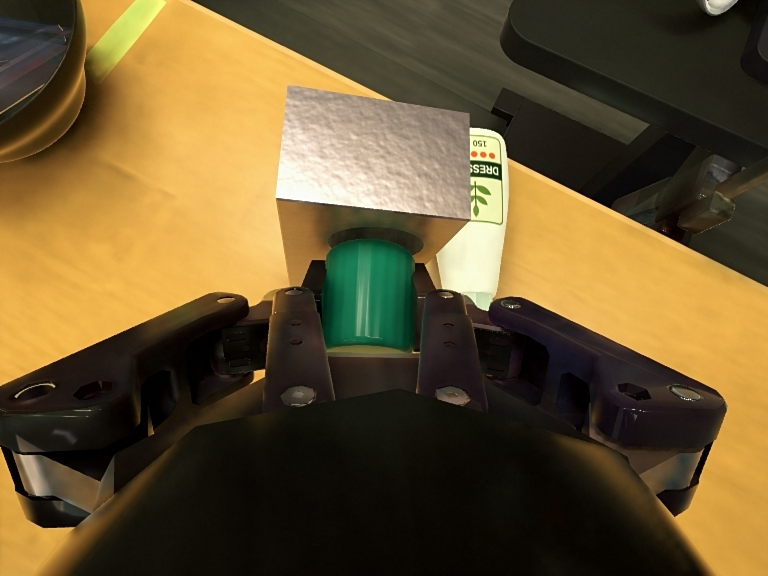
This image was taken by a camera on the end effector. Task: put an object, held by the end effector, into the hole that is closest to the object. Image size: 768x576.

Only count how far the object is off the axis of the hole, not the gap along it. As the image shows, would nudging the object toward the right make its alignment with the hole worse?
No
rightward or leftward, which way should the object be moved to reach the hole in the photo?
rightward
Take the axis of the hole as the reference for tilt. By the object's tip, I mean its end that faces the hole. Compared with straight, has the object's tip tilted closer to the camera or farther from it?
Farther from the camera.
